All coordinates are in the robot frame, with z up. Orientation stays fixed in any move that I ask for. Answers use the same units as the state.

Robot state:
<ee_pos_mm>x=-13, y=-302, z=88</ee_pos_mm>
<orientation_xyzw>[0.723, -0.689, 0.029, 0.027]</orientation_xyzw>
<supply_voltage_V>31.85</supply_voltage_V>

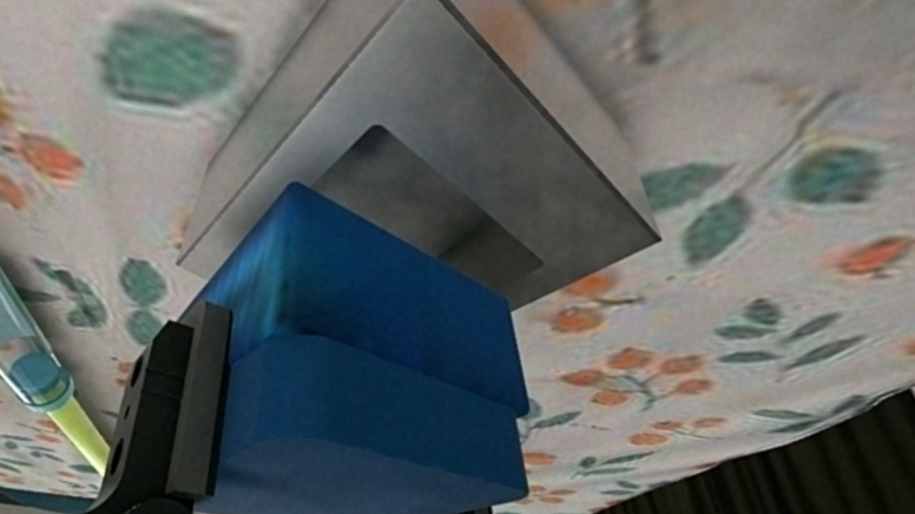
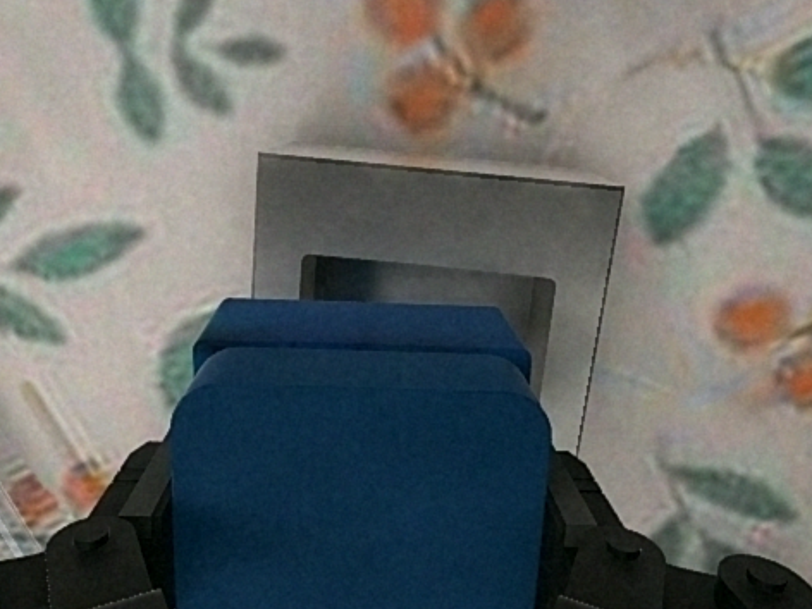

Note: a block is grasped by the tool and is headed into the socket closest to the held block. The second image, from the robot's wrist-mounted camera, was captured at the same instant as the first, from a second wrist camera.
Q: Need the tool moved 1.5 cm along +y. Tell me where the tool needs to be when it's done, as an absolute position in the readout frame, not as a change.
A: x=-13, y=-287, z=88
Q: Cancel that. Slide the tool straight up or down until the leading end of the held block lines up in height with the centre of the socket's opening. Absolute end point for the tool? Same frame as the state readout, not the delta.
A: x=-13, y=-302, z=67
